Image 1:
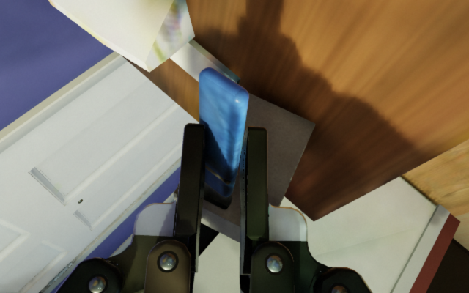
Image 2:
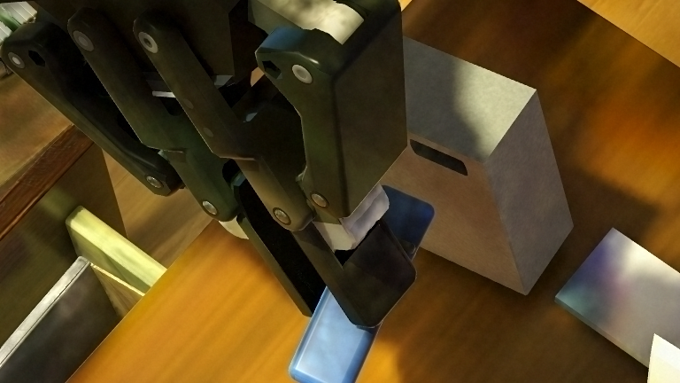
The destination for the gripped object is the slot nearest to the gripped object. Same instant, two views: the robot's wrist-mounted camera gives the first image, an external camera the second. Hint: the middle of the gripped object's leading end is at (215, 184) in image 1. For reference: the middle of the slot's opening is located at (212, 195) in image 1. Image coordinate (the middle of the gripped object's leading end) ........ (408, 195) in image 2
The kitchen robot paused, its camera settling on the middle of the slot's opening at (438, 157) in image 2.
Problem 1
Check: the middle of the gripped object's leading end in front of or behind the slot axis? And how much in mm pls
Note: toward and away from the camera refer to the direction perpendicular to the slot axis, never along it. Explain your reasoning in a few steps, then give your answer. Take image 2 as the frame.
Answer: Image 2: leading end at (408, 195), slot at (438, 157)
Image 1: leading end at (215, 184), slot at (212, 195)
Let g be the gap along the axis, d the offset away from image 2's camera, and s the offset to the right in image 2
s ≈ -0.4 mm
In image 2 it looks 12.7 mm out along the axis: 0.92 g + 0.39 d = 12.7
In image 1 it looks 0.5 mm across the axis (right is positive): 0.74 d - 0.67 s = 0.5
Solving: g = 13.7 mm, d = 0.3 mm
So: behind, 0.3 mm
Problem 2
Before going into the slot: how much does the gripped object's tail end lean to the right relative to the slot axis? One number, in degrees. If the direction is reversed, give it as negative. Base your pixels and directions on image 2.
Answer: 9
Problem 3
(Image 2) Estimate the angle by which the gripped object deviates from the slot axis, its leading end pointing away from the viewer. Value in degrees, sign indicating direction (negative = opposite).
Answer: -5
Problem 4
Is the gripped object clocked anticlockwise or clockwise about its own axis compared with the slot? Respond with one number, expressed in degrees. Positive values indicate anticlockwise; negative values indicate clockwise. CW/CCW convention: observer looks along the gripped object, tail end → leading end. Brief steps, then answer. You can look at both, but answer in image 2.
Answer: Across its leading end, its midline runs from (380, 183) to (437, 207)
Matched to the slot, that would run from (382, 186) to (435, 204)
So it's rolled about 15° clockwise
So: -15
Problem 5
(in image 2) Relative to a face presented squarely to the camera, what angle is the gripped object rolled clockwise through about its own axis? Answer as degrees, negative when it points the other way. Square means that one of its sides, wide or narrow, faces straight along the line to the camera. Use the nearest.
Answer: -12
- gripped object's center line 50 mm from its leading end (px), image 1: (224, 99)
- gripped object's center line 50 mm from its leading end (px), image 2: (324, 362)
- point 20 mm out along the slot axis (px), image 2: (397, 214)
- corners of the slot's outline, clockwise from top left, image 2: (407, 137), (464, 161), (469, 177), (413, 153)
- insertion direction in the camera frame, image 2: [0.56, -0.75, 0.35]
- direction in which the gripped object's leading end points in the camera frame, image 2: [0.44, -0.86, 0.26]
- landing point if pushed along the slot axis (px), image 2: (436, 156)
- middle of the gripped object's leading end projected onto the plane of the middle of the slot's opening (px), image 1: (213, 195)
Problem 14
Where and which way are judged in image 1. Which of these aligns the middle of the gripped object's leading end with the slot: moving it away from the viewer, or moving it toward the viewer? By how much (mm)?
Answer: away, 0.2 mm
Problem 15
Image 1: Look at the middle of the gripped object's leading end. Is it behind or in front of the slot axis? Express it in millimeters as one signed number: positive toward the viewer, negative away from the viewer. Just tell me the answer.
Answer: 0.2
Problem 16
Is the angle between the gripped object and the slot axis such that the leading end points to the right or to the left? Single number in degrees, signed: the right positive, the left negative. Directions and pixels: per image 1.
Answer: 2
